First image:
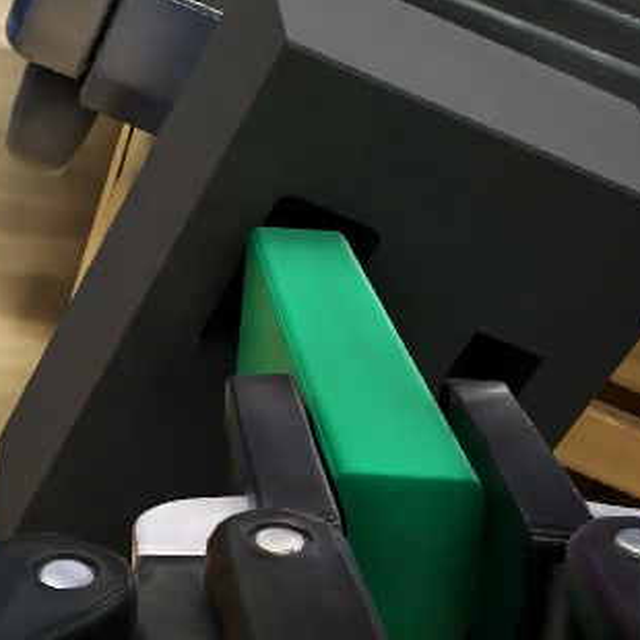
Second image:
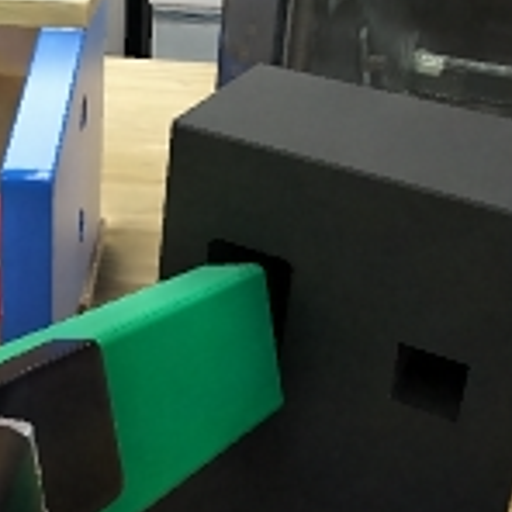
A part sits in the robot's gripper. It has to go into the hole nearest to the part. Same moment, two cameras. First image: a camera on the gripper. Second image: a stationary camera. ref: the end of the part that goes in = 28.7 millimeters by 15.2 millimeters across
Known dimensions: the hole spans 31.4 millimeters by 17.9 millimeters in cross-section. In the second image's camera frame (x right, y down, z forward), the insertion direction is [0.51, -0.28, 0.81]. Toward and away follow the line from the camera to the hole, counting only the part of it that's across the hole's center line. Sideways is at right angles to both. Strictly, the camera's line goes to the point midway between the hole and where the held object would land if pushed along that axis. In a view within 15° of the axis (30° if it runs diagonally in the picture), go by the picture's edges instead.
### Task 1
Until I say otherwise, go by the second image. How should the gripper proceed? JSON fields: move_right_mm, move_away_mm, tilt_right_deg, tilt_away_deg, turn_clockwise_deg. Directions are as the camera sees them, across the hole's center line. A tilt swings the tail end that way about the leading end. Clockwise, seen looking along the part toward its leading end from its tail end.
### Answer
{"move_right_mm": -2.0, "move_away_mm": -1.3, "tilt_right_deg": 10, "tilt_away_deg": 9, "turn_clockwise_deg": 21}

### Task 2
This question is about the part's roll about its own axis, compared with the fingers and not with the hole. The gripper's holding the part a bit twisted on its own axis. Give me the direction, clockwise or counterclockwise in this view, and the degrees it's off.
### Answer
Clockwise, 2°

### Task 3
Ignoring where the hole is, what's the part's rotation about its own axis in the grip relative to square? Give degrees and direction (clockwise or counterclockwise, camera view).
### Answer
2° clockwise
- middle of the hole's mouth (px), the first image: (286, 290)
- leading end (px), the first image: (289, 315)
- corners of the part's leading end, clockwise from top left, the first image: (249, 225), (347, 231), (328, 403), (233, 397)
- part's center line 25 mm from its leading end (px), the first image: (309, 372)
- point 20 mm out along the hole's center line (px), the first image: (299, 361)
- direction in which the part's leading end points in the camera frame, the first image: [0.05, -0.27, 0.96]
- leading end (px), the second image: (239, 335)
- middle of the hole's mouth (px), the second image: (242, 316)
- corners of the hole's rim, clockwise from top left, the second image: (209, 235), (293, 262), (274, 396), (195, 366)
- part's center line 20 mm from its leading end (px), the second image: (191, 362)
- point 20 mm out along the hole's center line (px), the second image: (200, 365)
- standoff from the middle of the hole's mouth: 3.6 mm
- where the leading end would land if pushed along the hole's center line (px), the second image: (246, 327)
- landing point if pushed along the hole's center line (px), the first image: (287, 303)
